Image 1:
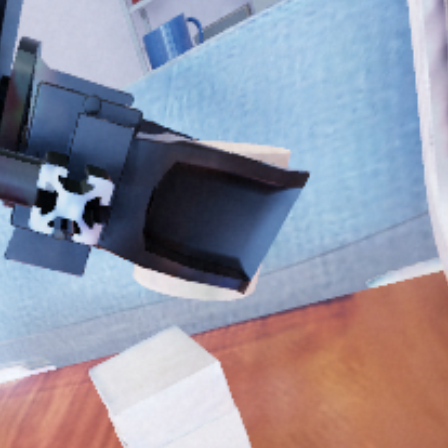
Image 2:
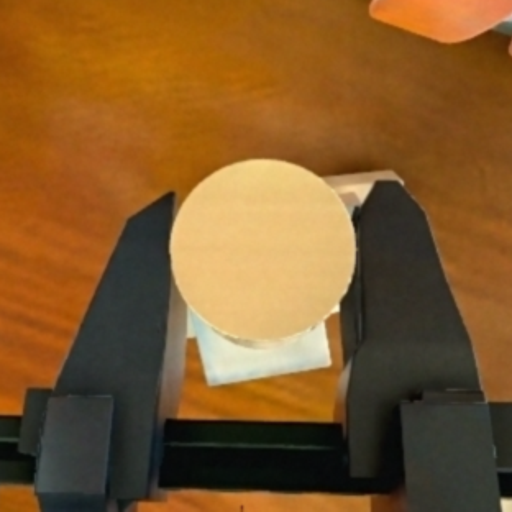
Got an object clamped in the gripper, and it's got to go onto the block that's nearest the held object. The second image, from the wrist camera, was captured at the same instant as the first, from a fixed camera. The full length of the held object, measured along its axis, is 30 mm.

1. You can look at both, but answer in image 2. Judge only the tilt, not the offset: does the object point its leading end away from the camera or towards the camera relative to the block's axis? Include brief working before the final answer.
Leading end at (262, 275)
20 mm back along its center line: (262, 258)
If it were straight, that would be at (264, 316)
The difference has a component of 52.7 px towards the camera
At about 5.39 px/mm, that's 52.7 / 5.39 = 9.8 mm
Its rear end leans asin(9.8 / 20) = 29° that way, so its leading end points away from the camera
=> away
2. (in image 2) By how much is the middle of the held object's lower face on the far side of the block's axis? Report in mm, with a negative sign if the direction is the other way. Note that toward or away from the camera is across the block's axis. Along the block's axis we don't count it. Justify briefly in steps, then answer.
Image 2: leading end at (262, 275), block at (258, 323)
Image 1: leading end at (192, 280), block at (146, 366)
Let g be the gap along the axis, d the offset away from image 2's camera, and s the offset to the right in image 2
s ≈ 1.3 mm
In image 2 it looks -9.5 mm out along the axis: 0.42 g + 0.91 d - 0.01 s = -9.5
In image 1 it looks 14.7 mm out along the axis: 0.88 g + 0.01 d - 0.48 s = 14.7
Solving: g = 17.6 mm, d = -18.6 mm
=> -18.6
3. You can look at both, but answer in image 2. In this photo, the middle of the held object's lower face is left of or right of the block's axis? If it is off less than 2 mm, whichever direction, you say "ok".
ok
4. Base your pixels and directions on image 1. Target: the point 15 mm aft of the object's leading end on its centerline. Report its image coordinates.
(205, 217)
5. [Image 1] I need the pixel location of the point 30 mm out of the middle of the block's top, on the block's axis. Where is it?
(103, 268)
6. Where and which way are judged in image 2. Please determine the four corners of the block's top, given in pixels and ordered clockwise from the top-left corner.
(180, 277), (312, 253), (332, 367), (207, 387)
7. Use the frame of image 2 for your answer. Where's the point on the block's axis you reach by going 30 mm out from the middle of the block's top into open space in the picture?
(260, 388)
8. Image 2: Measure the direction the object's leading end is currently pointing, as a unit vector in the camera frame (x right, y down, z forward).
[0.04, 0.19, 0.98]
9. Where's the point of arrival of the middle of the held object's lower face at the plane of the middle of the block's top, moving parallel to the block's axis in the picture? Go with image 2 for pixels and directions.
(260, 248)
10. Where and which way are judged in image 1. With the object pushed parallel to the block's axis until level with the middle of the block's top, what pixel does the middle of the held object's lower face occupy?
(213, 339)
